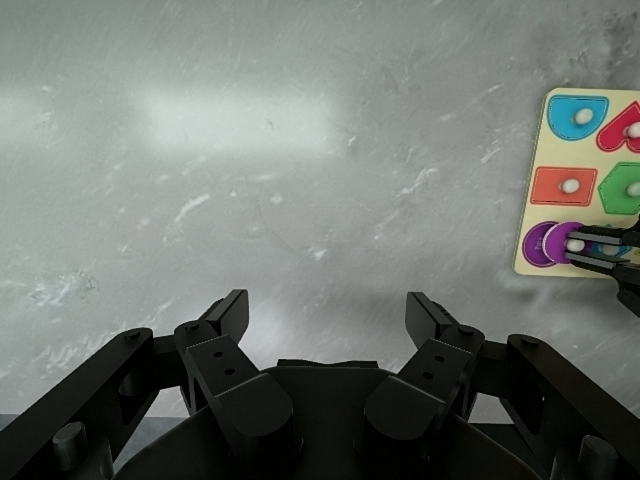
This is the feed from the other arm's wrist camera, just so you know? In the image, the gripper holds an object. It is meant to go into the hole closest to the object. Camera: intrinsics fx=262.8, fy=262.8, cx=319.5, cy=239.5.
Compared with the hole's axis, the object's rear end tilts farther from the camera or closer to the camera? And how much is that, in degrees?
Closer, 5.7°
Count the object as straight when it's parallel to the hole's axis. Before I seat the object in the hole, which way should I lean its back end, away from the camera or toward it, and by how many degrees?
Away from the camera, by 5.7 degrees.
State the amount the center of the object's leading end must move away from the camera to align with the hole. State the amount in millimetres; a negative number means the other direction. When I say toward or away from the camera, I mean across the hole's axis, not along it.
-8.8
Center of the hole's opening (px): (546, 244)
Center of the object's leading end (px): (566, 242)
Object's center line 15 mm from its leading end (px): (578, 245)
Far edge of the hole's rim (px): (566, 249)
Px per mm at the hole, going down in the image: 1.0
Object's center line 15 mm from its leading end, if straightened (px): (580, 245)
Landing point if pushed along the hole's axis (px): (557, 240)
